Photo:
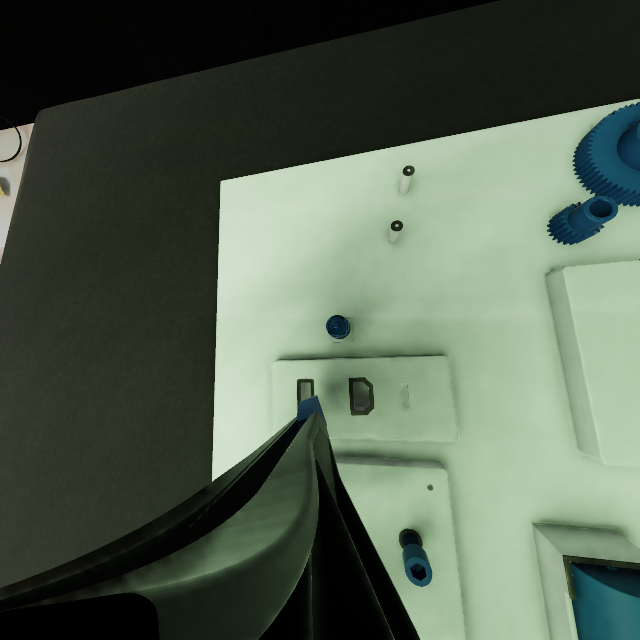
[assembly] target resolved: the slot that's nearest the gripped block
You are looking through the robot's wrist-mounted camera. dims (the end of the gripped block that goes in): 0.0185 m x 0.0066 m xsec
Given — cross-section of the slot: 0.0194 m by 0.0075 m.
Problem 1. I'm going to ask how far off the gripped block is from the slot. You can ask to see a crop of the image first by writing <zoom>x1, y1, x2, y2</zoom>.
<zoom>270, 350, 370, 450</zoom>
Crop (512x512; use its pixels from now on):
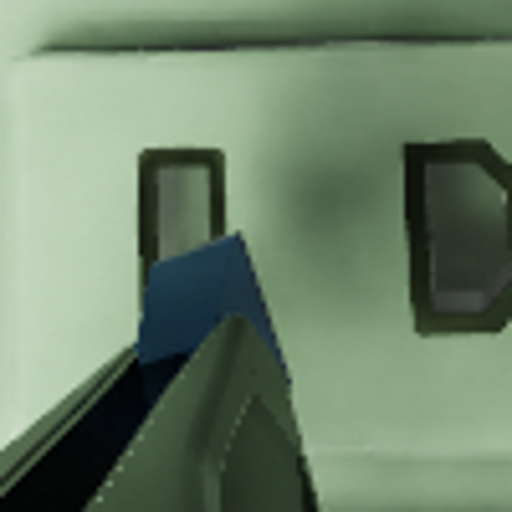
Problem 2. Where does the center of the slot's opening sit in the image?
(183, 242)
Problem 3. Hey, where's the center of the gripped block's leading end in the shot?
(241, 314)
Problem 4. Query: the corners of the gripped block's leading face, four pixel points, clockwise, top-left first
(191, 246), (241, 230), (292, 383), (240, 399)
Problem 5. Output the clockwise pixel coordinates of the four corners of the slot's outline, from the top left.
(154, 166), (208, 166), (213, 319), (157, 318)
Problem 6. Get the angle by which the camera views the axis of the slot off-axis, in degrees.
18°
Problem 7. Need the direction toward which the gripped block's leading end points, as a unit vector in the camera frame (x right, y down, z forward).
[0.19, 0.07, 0.98]
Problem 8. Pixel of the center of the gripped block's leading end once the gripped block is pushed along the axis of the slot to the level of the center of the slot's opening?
(259, 289)
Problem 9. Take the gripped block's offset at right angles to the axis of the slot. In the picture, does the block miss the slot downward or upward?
It misses downward in the picture.
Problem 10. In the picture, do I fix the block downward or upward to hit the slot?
Fix it upward in the picture.
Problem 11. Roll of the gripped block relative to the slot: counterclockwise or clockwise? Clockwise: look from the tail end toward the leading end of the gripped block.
Counterclockwise
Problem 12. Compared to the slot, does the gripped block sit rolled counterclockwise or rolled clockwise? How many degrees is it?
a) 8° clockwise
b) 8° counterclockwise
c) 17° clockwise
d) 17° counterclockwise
d
